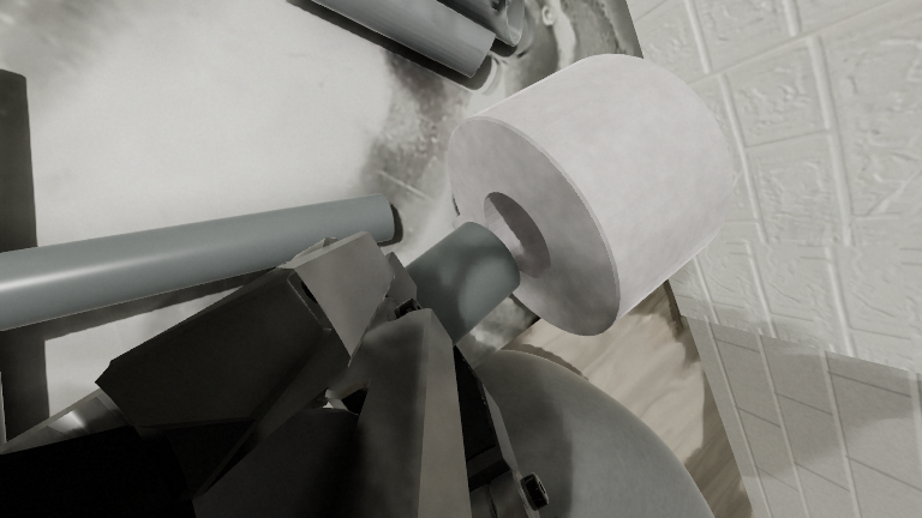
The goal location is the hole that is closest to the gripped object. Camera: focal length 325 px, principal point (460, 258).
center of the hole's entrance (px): (514, 236)
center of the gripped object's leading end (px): (488, 256)
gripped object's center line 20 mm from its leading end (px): (451, 287)
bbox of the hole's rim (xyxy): [483, 192, 550, 278]
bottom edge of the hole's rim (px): (542, 278)
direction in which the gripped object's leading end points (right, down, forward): [0.73, -0.58, 0.37]
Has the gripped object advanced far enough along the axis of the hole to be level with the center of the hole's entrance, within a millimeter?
no
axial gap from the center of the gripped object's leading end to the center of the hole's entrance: 7.0 mm
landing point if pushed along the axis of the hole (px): (502, 247)
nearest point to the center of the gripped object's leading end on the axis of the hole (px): (498, 247)
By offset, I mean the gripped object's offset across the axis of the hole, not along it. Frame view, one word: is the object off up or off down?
down
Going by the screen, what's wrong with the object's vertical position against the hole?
It's low
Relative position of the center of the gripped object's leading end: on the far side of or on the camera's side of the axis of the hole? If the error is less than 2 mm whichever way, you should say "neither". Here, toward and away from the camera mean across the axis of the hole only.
far side
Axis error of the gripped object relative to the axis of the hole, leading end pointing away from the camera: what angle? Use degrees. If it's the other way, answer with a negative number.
6
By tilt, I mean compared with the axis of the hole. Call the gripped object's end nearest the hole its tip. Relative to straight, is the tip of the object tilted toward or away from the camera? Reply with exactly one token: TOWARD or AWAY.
AWAY
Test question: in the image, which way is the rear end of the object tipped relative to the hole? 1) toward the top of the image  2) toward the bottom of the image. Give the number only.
2
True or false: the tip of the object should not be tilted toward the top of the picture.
True
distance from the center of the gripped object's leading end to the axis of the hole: 14.4 mm
